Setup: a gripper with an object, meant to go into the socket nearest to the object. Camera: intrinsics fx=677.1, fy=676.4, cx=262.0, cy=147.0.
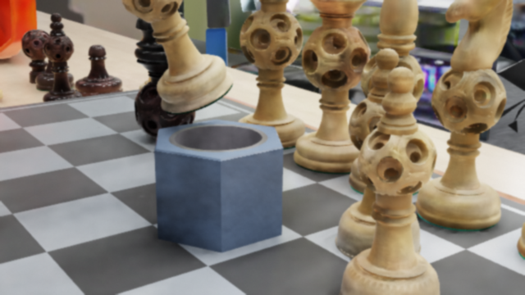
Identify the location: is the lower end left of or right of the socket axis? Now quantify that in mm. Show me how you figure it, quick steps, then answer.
Lower end at (198, 93), socket at (218, 137)
Gap along the axis ≈ 12.2 mm
Pushed straight in, it lands at (198, 125)
Its miss has a component of 19.3 px left
Scale that way ≈ 2.73 px/mm
Offset = 19.3 / 2.73 = 7.1 mm
Final answer: Left, 7.1 mm
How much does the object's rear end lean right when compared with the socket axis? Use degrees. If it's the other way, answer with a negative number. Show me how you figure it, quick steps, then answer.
Lower end at (198, 93)
30 mm back along its center line: (166, 21)
If it were straight, that would be at (196, 12)
The difference has a component of 29.2 px left
At about 2.83 px/mm, that's 29.2 / 2.83 = 10.3 mm
Its rear end leans asin(10.3 / 30) = 20° that way, so its lower end points right
Final answer: -20
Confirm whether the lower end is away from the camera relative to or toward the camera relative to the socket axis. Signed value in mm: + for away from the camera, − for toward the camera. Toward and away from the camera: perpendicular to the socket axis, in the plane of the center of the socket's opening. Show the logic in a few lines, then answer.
Lower end at (198, 93), socket at (218, 137)
Gap along the axis ≈ 12.2 mm
Pushed straight in, it lands at (198, 125)
Its miss has a component of 12.0 px away from the camera
Scale that way ≈ 0.75 px/mm
Offset = 12.0 / 0.75 = 16.0 mm
Final answer: 16.0
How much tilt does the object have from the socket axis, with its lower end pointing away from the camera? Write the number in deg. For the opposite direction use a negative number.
12
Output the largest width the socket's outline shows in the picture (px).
88 px
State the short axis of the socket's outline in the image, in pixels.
25 px
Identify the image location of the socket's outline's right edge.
(262, 136)
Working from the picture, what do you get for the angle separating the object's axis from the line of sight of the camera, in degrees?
67°
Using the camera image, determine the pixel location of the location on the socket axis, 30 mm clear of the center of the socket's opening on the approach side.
(217, 53)
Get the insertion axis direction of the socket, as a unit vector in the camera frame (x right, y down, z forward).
[-0.01, 0.95, 0.30]
